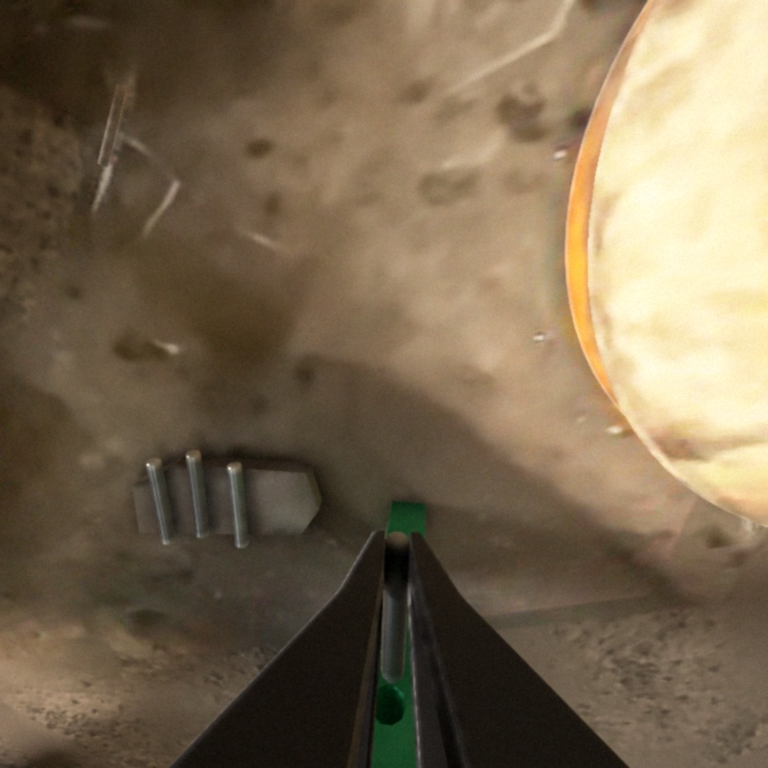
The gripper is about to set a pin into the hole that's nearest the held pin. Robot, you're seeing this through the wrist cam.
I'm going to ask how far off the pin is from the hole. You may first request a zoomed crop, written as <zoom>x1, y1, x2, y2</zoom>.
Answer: <zoom>260, 568, 460, 768</zoom>
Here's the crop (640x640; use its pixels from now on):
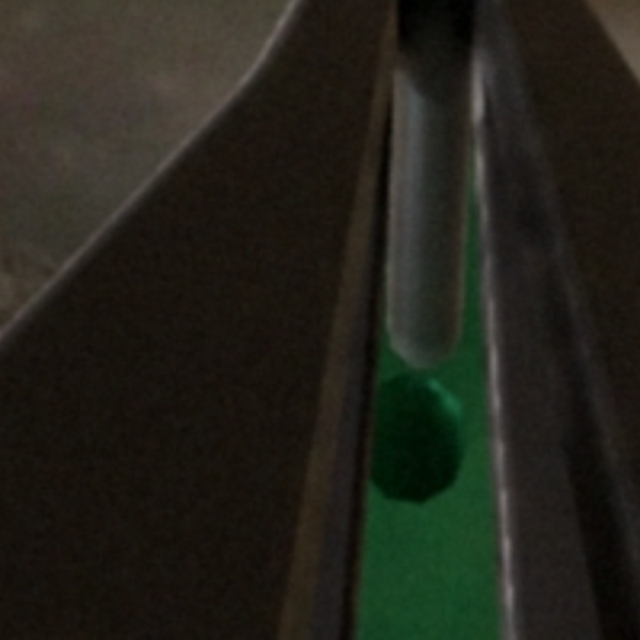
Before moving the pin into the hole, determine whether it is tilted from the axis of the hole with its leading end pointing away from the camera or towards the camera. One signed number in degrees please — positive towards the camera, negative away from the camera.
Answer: -1.1
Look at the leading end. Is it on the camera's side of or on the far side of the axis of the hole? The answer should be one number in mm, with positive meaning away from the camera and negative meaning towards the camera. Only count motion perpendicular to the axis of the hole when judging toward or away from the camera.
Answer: 3.1
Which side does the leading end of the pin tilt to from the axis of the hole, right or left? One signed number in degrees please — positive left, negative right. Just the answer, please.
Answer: -0.5
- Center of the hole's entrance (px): (410,436)
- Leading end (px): (423,338)
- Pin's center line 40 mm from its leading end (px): (434,32)
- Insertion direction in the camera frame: [-0.03, 0.95, 0.32]
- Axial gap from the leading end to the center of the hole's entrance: 9.5 mm
